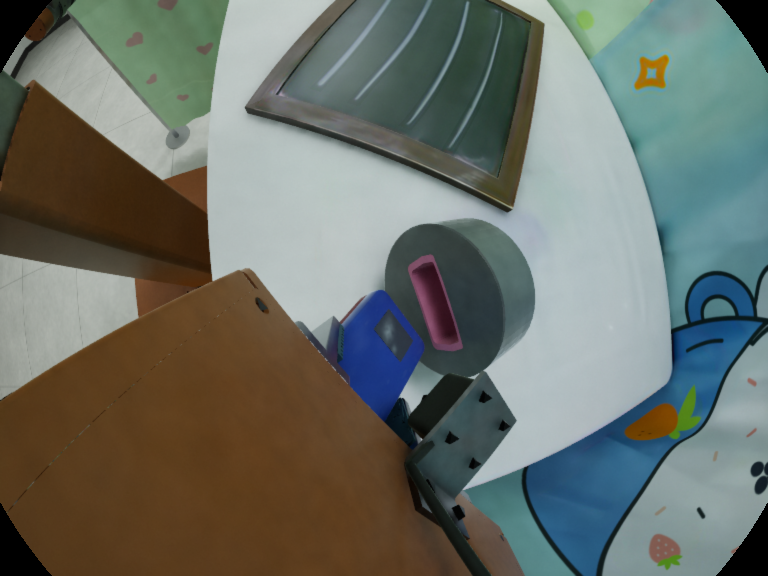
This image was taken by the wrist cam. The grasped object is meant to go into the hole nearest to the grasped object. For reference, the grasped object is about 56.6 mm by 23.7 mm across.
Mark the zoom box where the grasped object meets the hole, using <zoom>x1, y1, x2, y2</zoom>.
<zoom>280, 200, 530, 450</zoom>
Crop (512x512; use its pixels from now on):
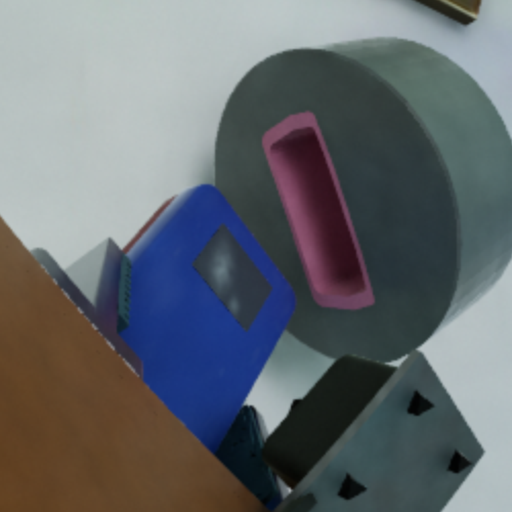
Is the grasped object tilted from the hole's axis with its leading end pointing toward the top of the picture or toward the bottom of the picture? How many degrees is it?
Up, 24°
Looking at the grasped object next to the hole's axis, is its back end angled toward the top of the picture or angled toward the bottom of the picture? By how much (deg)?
Down, 24°
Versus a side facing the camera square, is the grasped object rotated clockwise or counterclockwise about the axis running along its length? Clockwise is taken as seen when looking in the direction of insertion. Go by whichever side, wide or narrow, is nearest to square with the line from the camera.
Clockwise
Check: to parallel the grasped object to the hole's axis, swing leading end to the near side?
Yes
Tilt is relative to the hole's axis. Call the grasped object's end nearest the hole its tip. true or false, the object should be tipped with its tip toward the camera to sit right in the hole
true
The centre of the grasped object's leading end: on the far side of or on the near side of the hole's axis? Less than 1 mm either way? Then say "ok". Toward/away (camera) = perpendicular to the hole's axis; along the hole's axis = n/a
Far side
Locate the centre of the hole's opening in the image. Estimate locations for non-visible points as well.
(316, 215)
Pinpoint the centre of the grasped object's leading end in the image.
(236, 245)
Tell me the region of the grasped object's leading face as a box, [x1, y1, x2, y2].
[177, 184, 292, 301]
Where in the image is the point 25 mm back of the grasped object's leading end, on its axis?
(202, 294)
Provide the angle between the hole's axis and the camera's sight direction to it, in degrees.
47°
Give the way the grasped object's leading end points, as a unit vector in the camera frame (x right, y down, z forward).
[0.45, -0.55, 0.71]
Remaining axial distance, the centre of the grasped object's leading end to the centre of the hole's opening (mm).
18.3 mm
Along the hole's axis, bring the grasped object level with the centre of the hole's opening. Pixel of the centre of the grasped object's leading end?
(274, 229)
